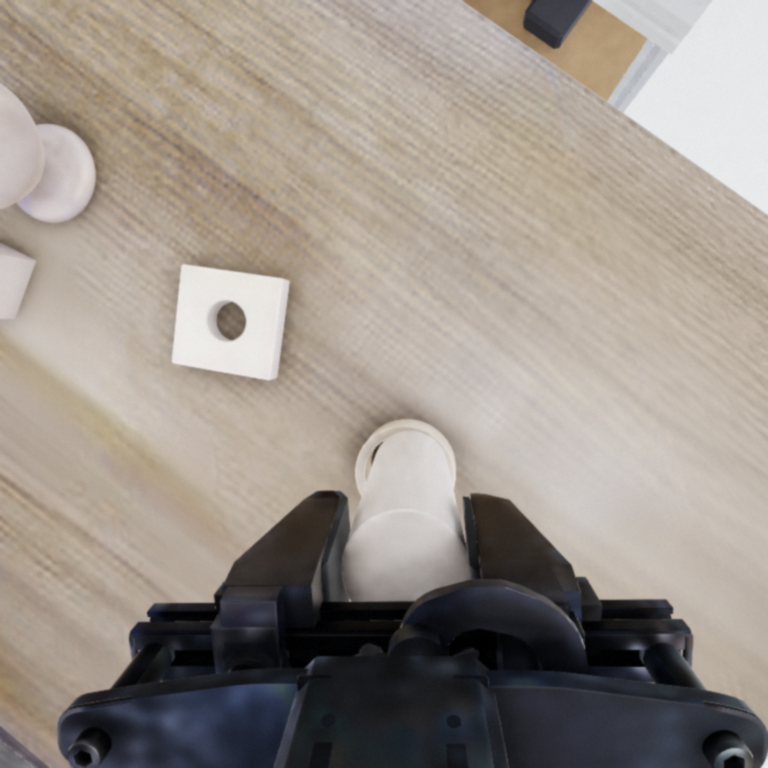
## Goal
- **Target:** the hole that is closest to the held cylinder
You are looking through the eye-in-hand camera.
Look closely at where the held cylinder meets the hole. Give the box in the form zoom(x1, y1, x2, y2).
zoom(280, 380, 530, 630)
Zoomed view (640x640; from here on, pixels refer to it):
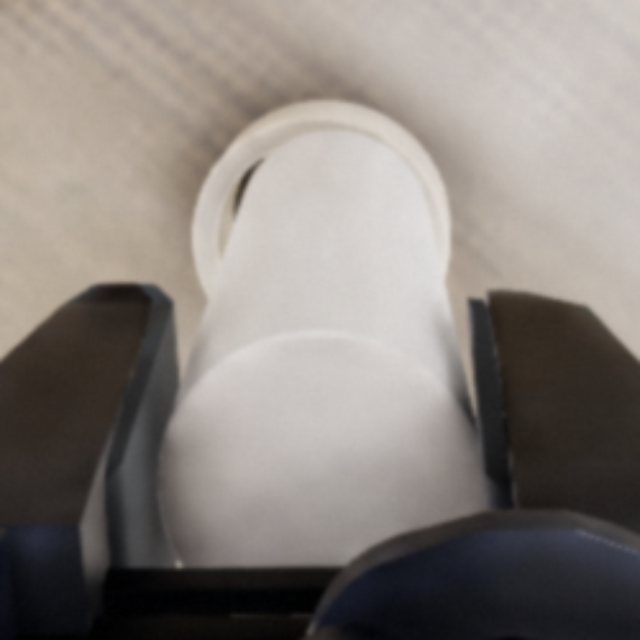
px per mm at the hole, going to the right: 6.4
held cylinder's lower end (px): (333, 222)
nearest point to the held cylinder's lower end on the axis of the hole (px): (316, 250)
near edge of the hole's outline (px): (352, 147)
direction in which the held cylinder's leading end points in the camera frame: [0.07, -0.11, 0.99]
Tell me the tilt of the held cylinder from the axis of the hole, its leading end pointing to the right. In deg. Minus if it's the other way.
-4
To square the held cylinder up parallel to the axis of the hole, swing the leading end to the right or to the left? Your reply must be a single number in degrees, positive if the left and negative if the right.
-4
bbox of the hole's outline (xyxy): [216, 142, 422, 344]
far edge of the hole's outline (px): (284, 338)
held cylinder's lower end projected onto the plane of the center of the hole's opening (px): (335, 216)
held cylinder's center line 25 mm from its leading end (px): (330, 271)
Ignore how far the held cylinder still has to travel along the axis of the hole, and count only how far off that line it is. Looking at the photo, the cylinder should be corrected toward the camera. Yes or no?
No
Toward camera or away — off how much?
5 mm toward the camera.
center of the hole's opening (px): (318, 244)
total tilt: 4 deg
